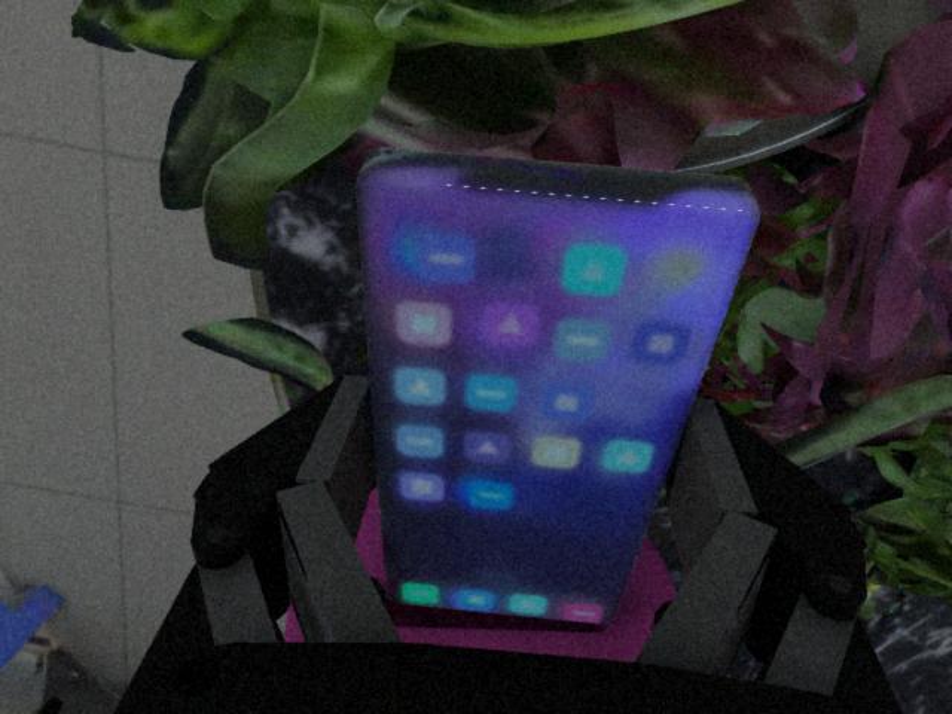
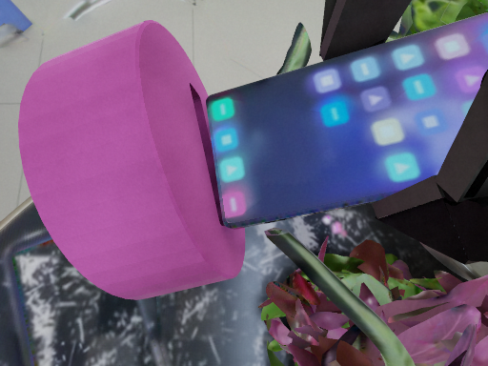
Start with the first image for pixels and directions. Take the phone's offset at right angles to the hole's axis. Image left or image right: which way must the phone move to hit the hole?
Image left
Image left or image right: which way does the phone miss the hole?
Image right
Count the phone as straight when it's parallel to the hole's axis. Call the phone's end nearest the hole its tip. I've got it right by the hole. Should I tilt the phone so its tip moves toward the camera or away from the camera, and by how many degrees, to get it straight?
Tip toward the camera, 2°
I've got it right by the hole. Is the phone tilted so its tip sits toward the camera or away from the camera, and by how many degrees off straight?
Tip away from the camera, 2°
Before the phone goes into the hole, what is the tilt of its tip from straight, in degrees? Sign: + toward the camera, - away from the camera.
-2°
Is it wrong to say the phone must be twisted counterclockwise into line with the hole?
No
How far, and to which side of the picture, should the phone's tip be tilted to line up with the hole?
4° to the right
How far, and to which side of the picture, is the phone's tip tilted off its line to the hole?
4° to the left
